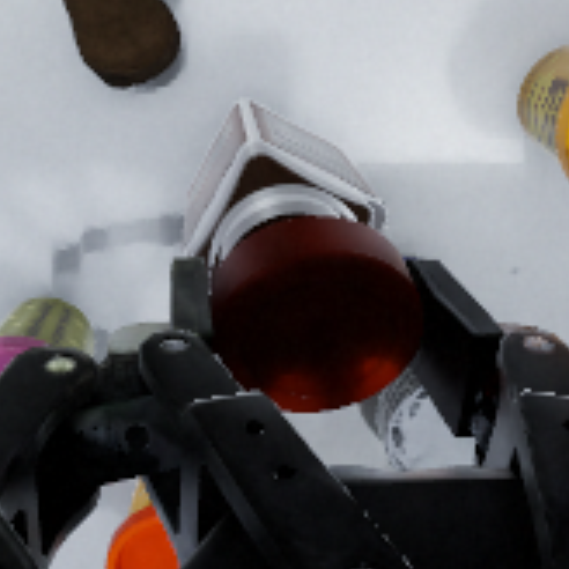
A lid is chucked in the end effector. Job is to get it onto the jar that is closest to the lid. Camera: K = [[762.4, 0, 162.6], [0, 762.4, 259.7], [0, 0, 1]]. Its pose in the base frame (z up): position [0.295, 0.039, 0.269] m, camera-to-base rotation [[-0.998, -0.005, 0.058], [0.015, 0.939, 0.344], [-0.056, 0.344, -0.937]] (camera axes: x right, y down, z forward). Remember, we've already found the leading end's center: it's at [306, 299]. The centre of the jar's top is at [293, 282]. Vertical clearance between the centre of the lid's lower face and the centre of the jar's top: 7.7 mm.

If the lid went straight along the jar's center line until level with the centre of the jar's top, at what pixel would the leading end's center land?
[302, 286]

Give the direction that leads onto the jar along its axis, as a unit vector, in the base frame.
[0.00, 0.00, -1.00]

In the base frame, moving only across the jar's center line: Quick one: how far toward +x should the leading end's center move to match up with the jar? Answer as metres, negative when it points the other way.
0.0020

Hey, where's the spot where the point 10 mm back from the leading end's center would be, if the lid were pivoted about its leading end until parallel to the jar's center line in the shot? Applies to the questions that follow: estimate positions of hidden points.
[312, 318]

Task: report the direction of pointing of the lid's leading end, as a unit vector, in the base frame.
[0.07, -0.27, -0.96]

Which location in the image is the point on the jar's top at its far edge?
[315, 354]

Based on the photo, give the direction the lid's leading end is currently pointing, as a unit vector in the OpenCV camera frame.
[-0.02, -0.59, 0.81]

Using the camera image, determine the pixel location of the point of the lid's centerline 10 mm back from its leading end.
[314, 329]

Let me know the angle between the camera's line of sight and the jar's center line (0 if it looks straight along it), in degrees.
23°

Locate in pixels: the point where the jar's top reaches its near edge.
[271, 205]

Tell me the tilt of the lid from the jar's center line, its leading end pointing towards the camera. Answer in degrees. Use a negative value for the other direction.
16

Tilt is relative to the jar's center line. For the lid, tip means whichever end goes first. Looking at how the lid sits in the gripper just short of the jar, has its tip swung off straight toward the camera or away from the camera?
Its tip has swung 16° toward the camera.

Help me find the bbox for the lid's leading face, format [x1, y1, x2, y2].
[206, 215, 408, 372]

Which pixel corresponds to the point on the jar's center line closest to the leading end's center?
[297, 295]

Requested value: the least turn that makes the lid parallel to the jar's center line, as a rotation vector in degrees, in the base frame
[16, 4, 0]

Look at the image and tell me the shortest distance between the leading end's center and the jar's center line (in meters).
0.0022 m
